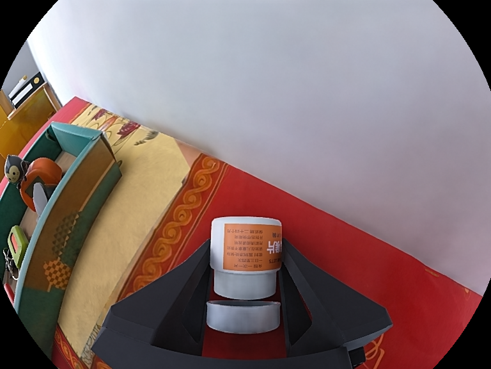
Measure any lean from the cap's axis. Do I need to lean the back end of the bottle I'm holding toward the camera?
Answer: No.
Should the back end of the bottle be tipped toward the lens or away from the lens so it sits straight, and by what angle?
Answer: Away from the lens, 15°
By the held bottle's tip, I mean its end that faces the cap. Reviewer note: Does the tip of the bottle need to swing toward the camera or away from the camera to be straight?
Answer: The tip needs to swing 15° toward the camera.
